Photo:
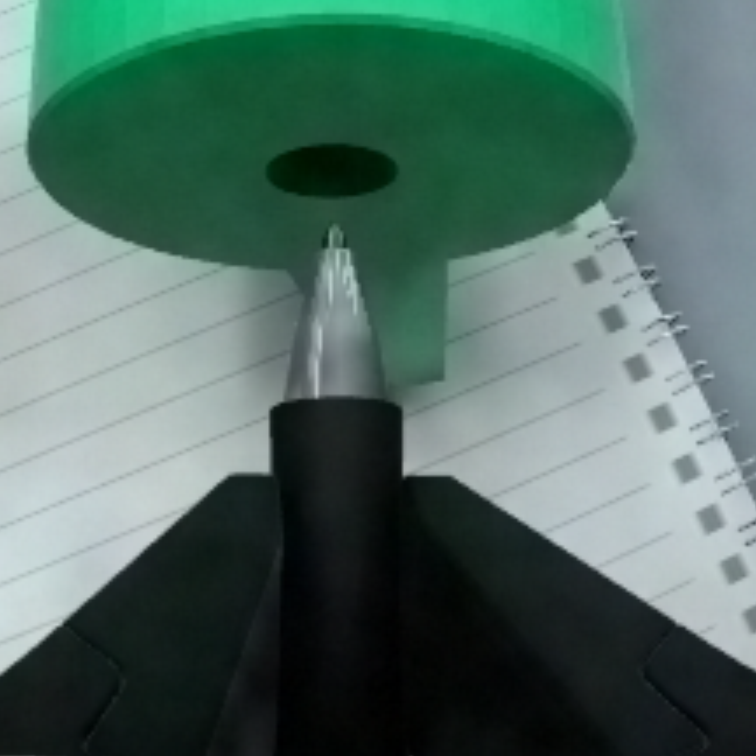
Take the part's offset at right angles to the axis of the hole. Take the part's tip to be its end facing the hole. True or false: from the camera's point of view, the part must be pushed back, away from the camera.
True

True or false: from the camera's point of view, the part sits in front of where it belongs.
True

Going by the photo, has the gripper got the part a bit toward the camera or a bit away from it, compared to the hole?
A bit toward the camera, 5 mm.
